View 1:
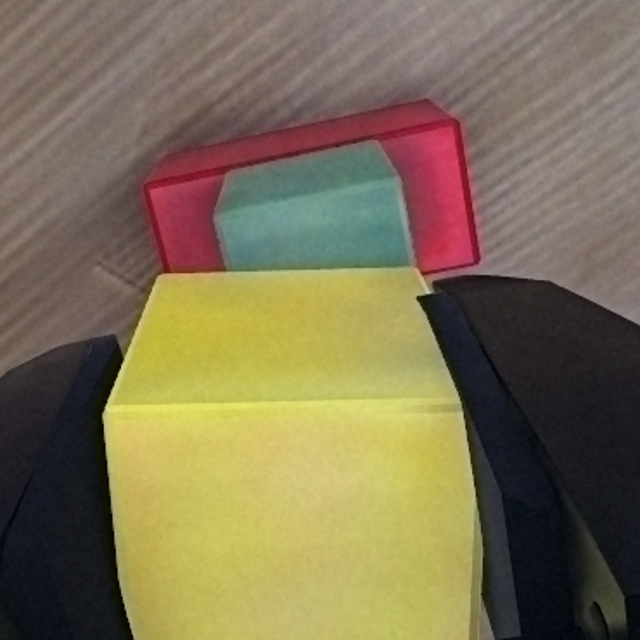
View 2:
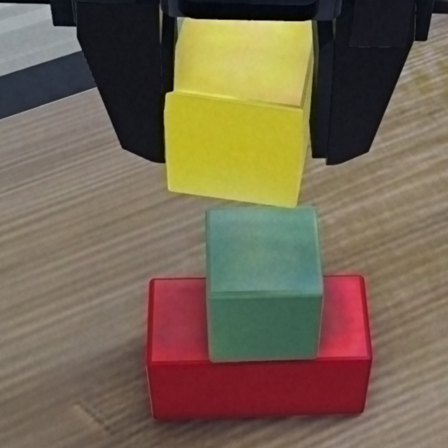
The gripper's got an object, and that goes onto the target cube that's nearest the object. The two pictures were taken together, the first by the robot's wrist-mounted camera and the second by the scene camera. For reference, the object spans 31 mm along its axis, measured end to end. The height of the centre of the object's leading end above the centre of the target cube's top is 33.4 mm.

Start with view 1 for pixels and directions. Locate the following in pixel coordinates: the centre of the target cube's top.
(324, 284)
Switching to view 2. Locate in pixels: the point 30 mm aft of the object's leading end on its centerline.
(244, 54)
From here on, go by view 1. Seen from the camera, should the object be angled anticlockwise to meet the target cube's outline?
Yes
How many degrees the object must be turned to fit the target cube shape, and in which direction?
10.9° counterclockwise
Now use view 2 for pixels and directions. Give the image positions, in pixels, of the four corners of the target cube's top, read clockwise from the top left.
(205, 205), (316, 203), (325, 294), (205, 297)
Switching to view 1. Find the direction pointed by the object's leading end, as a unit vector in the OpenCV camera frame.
[0.01, -0.28, 0.96]
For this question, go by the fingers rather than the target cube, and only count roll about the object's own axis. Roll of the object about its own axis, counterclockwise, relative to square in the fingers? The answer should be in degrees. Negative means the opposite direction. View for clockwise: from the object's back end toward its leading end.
-10.1
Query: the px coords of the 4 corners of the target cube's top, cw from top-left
(209, 213), (401, 172), (434, 351), (253, 386)
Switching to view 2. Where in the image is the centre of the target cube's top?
(263, 248)
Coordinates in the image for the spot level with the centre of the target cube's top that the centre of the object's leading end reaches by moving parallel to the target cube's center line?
(242, 245)
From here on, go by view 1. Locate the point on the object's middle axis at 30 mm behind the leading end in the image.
(299, 565)
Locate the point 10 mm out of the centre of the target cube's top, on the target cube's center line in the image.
(327, 308)
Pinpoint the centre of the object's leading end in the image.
(290, 387)
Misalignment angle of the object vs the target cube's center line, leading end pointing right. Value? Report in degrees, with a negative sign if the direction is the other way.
-1.0
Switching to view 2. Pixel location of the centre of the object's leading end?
(242, 154)
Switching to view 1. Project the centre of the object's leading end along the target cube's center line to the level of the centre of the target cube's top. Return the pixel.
(288, 284)
